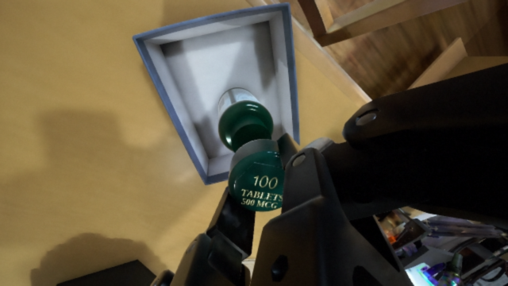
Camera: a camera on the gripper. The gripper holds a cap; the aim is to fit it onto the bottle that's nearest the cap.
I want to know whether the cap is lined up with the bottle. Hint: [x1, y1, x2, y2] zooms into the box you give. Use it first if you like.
[190, 80, 320, 210]
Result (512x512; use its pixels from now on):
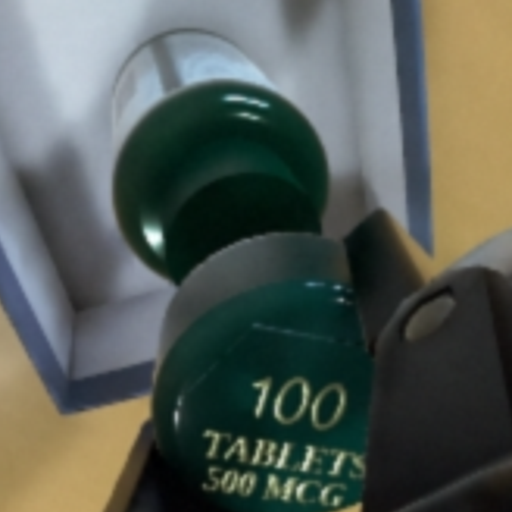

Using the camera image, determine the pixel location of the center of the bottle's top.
(245, 248)

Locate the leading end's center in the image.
(283, 344)

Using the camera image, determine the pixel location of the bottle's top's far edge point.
(270, 309)

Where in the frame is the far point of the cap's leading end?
(318, 434)

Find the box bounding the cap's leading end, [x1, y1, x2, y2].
[159, 230, 404, 441]

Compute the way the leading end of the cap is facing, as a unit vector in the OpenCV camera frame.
[-0.08, -0.41, 0.91]

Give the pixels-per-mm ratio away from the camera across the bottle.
4.5

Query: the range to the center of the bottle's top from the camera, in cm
11.9 cm

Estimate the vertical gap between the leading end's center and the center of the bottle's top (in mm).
26.2 mm

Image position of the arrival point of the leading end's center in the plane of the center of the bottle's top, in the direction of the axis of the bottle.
(251, 265)

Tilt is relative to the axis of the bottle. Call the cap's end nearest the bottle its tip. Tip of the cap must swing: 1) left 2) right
1

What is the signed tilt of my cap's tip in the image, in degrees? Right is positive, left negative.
5°

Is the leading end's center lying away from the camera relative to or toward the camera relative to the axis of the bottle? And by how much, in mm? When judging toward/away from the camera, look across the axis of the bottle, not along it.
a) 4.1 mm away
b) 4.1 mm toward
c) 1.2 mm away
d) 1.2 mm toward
a

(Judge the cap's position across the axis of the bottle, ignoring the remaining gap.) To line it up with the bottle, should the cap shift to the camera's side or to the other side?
the camera's side

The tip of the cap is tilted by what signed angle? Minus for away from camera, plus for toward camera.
-6°

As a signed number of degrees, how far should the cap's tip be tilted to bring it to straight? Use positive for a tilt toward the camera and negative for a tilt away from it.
+6°
